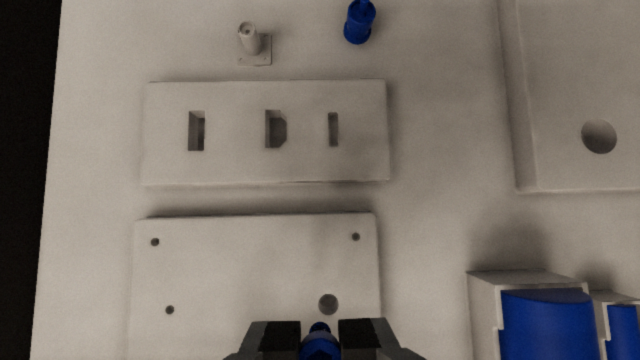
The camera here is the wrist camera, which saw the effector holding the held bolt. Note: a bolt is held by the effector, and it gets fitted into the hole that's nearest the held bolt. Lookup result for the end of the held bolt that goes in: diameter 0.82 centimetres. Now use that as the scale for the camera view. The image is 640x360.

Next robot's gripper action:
Tilt the bolt's back end 9° to the far side, pivoting on its leading end. Shift the bolt 0.45 cm right and 0.37 cm to the near side. Then guide it straight in.
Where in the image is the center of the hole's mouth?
(328, 304)
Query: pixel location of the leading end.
(320, 333)
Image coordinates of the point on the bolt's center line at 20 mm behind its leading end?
(320, 354)
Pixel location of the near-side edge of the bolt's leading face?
(318, 321)
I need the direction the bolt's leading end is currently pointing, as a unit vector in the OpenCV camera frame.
[0.00, 0.27, 0.96]
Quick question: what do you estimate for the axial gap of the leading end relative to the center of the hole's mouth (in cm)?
1.76 cm
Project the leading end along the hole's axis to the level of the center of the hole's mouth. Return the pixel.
(319, 314)
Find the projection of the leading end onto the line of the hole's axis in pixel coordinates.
(331, 321)
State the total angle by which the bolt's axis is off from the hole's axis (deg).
9°
